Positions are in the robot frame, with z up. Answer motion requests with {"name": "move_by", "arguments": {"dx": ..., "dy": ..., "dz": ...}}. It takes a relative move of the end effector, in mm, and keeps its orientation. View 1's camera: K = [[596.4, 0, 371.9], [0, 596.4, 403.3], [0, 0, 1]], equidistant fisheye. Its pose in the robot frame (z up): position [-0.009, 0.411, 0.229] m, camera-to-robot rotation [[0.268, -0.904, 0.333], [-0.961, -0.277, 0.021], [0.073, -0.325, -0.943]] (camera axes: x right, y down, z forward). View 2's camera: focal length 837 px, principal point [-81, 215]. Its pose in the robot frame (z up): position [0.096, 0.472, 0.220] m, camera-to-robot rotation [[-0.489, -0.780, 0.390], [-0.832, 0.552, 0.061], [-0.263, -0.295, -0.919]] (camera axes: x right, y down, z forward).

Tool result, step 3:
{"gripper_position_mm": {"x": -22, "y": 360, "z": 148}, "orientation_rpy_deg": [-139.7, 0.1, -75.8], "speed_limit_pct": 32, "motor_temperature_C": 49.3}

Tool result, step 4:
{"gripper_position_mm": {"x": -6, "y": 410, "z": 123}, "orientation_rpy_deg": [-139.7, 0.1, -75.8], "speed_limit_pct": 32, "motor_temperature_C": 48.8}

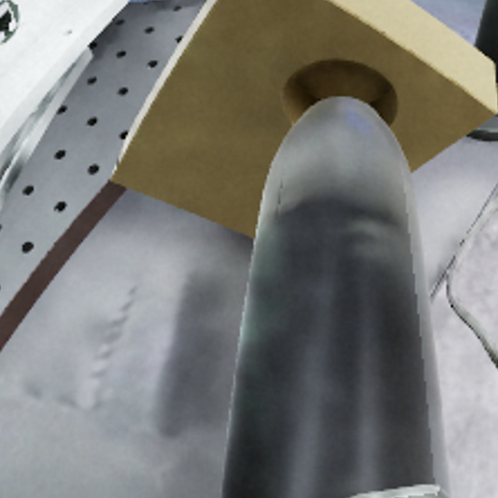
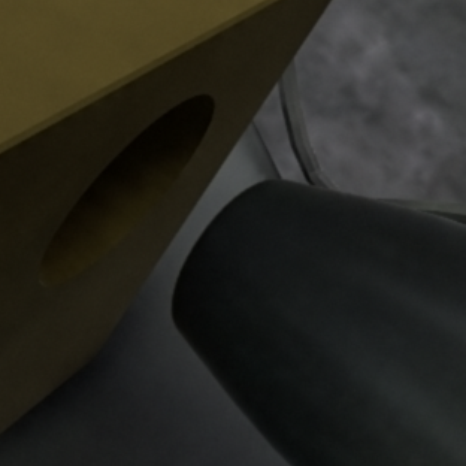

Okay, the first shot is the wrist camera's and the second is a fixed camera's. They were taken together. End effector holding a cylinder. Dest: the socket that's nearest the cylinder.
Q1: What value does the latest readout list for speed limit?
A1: 32%

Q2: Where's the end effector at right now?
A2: {"x": -6, "y": 410, "z": 123}

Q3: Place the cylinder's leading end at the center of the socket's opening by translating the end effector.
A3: {"name": "move_by", "arguments": {"dx": 16, "dy": 5, "dz": -4}}

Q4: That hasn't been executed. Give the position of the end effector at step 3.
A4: {"x": -22, "y": 360, "z": 148}
